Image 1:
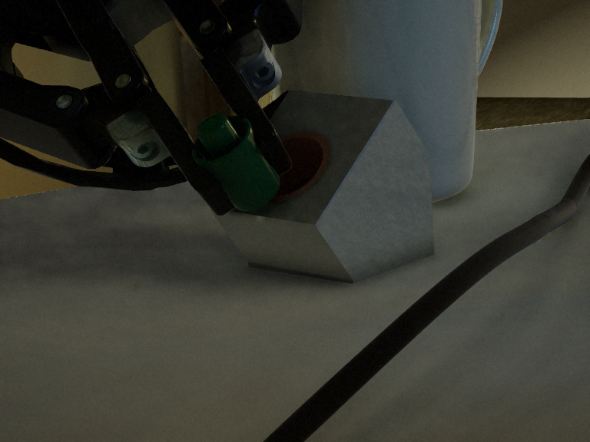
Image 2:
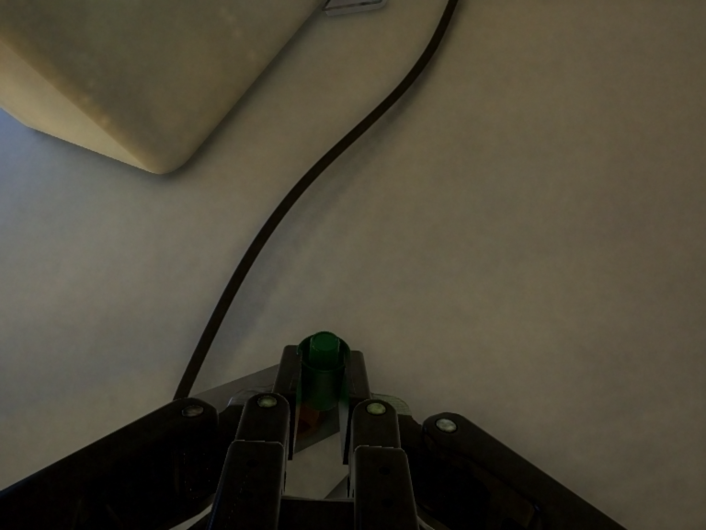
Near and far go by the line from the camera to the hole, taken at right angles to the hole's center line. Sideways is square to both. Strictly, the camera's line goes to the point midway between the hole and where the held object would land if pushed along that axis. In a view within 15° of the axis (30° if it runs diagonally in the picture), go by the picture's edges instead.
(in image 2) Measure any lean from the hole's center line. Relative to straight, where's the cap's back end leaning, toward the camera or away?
It's leaning toward the camera.
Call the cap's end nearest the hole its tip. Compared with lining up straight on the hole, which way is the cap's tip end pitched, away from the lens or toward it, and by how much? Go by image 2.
Away from the lens, 4°
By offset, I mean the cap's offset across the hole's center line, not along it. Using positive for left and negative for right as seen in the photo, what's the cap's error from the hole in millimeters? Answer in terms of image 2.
-11 mm
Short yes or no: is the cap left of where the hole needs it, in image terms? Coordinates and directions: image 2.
No
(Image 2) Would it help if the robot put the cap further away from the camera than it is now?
No
